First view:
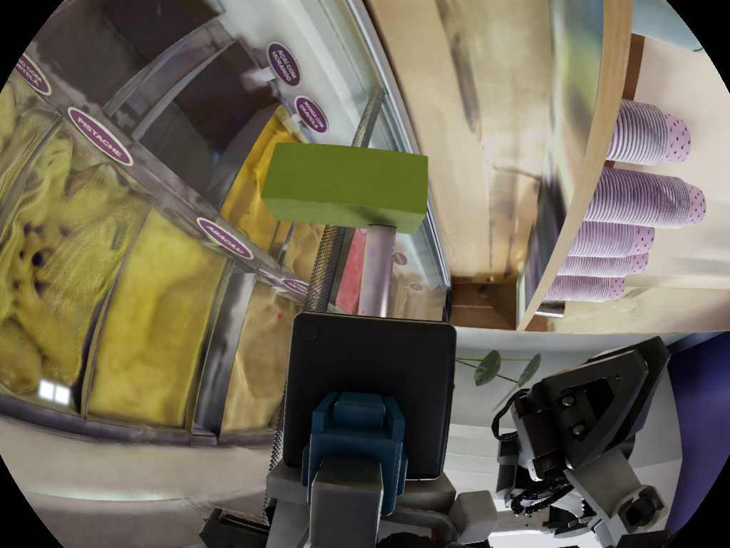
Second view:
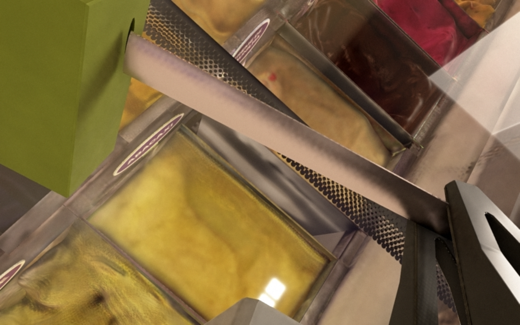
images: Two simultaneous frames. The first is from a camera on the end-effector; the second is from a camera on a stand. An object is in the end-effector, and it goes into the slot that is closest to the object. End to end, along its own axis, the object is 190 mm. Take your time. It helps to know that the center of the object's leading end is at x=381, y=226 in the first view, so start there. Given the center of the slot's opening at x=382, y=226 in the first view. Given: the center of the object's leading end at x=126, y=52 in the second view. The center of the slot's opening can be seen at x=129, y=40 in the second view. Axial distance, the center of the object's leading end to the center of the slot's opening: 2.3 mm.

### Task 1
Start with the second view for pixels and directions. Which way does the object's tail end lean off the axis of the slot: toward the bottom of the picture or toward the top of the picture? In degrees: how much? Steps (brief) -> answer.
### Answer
Leading end at x=126, y=52
50 mm back along its center line: x=264, y=125
If it were straight, that would be at x=261, y=133
The difference has a component of 8.7 px toward the top of the picture
At about 2.93 px/mm, that's 8.7 / 2.93 = 3.0 mm
Its tail end leans asin(3.0 / 50) = 3° that way, so its leading end points toward the bottom of the picture
Answer: 3 degrees up

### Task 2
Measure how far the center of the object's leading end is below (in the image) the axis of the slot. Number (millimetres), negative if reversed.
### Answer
3.7

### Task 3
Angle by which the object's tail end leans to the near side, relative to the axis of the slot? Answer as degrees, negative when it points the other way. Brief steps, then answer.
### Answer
If it were straight, the object would be seen about 71° from end-on
It's seen about 74° from end-on
Its tail end leans 74 - 71 = 3° to the far side, so its leading end points to the near side
Answer: -3

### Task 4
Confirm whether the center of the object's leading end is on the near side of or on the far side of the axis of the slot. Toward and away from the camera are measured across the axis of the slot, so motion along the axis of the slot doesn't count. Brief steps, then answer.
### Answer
The second view: leading end at x=126, y=52, slot at x=129, y=40
The first view: leading end at x=381, y=226, slot at x=382, y=226
Let g be the gap along the axis, d the offset away from the second view's camera, and s the offset downward in the second view
s ≈ 3.7 mm
In the second view it looks 1.0 mm out along the axis: 0.94 g + 0.34 d - 0.01 s = 1.0
In the first view it looks -0.6 mm across the axis (right is positive): -0.66 d - 0.75 s = -0.6
Solving: g = 2.3 mm, d = -3.3 mm
Answer: near side
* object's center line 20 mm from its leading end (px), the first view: x=378, y=261
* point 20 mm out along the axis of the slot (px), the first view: x=379, y=258
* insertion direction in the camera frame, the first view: [0.11, -0.98, 0.19]
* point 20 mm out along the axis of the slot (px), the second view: x=184, y=74
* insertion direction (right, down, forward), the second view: [-0.85, -0.50, -0.14]
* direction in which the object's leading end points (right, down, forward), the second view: [-0.88, -0.44, -0.20]
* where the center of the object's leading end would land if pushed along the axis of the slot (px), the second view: x=120, y=48
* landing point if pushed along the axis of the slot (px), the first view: x=382, y=222

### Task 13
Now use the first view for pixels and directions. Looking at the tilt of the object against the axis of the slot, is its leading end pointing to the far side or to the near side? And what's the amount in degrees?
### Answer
5 degrees to the near side

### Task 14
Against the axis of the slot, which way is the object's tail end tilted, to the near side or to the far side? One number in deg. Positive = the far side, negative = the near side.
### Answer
5
